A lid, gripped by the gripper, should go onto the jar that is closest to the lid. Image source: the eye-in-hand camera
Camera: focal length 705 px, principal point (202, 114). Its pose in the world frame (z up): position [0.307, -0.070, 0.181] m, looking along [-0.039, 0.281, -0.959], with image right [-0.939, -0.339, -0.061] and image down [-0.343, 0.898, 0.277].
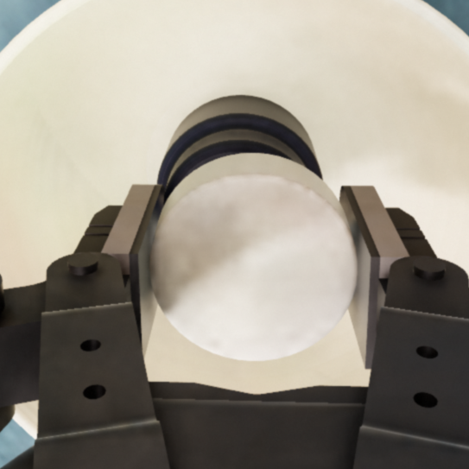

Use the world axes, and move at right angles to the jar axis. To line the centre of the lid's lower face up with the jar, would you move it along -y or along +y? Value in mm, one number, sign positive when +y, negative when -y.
-0.3

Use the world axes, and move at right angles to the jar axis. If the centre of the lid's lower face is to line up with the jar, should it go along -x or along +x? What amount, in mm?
+x, 3.2 mm

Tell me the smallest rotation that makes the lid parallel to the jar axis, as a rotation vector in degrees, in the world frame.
[0, 0, 0]

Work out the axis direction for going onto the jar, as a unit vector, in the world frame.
[0.00, 0.00, -1.00]

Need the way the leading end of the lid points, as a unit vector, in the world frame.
[0.00, 0.01, -1.00]

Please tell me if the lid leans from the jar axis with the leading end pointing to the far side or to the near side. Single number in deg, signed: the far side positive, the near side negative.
0

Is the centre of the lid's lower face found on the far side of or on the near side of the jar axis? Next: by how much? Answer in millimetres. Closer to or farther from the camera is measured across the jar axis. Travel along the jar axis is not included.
Far side, 1.4 mm
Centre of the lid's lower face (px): (252, 242)
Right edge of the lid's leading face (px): (349, 244)
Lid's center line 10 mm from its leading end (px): (252, 265)
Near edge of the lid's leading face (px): (253, 151)
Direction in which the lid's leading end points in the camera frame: [0.06, -0.27, 0.96]
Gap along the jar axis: 9.8 mm
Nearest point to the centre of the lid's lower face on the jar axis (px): (238, 236)
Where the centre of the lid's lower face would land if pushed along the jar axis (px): (251, 222)
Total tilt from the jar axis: 0°
